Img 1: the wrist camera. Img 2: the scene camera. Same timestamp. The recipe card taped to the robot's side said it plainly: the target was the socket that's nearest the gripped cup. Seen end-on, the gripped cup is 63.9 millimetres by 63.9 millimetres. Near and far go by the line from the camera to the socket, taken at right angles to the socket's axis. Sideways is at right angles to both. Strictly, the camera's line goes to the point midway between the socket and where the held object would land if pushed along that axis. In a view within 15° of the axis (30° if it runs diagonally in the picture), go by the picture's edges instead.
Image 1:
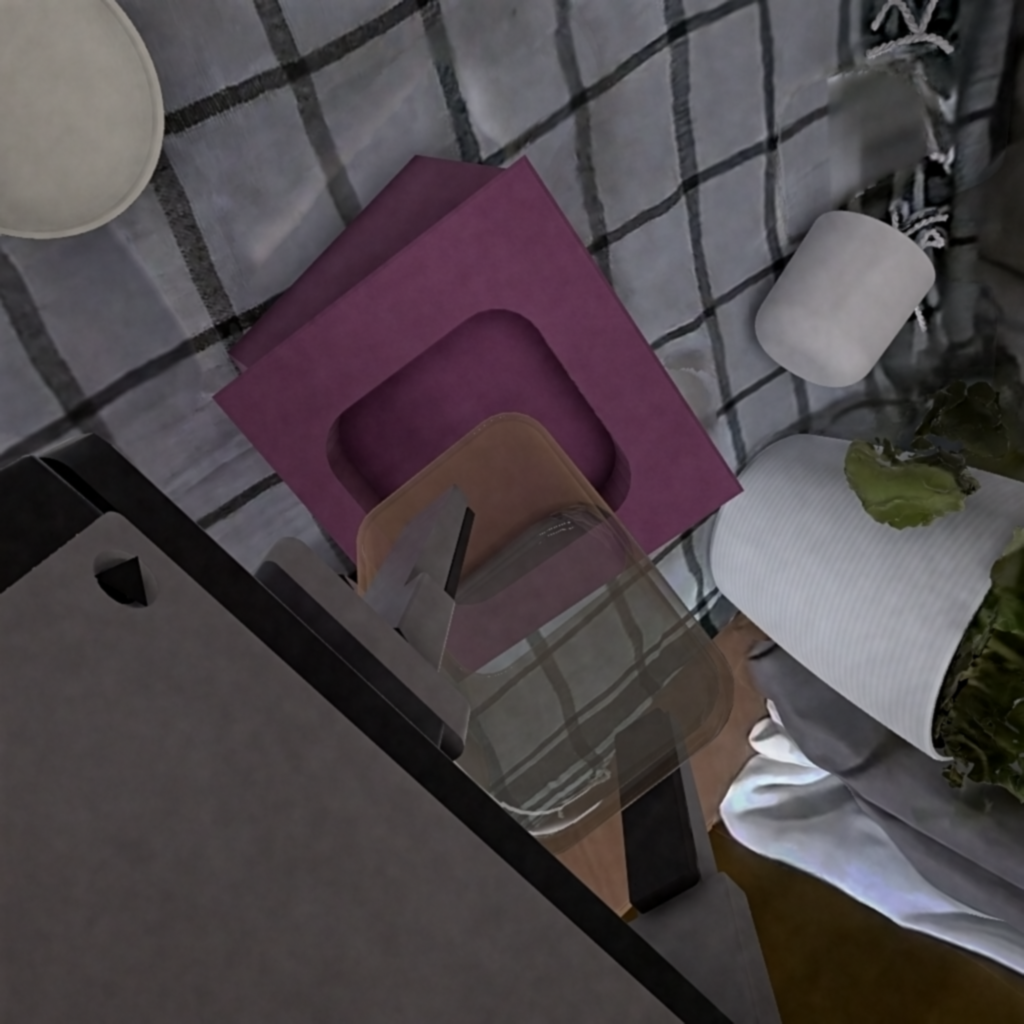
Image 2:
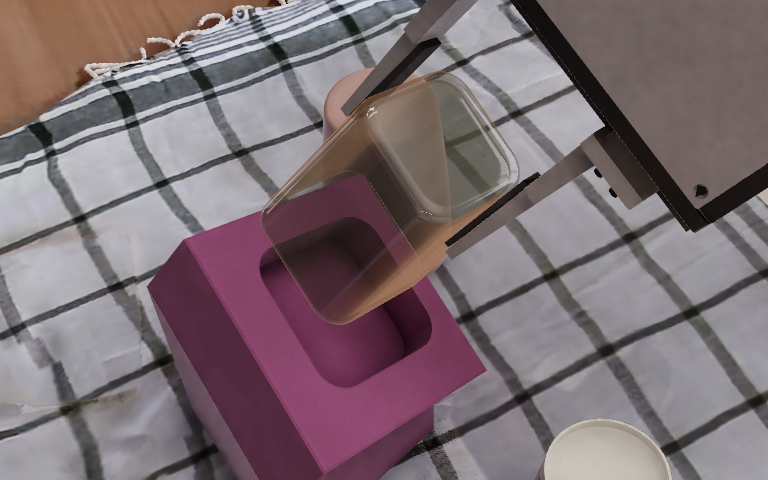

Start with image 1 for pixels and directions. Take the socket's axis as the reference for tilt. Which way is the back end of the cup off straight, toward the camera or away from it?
Toward the camera, by 4°.
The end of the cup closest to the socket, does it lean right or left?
It leans left.
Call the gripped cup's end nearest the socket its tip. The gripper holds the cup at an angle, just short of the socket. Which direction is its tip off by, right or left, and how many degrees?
Left, 5 degrees
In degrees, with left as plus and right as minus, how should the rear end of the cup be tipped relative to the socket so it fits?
+5°
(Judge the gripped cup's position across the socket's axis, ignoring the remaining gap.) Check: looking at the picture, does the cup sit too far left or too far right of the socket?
Too far right
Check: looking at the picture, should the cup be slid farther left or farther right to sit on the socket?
Farther left
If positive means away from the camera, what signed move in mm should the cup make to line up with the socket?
-24.6 mm
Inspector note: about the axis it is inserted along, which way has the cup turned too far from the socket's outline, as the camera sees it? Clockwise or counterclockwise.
counterclockwise
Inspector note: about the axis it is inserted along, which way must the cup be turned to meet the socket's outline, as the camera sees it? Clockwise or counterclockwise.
clockwise
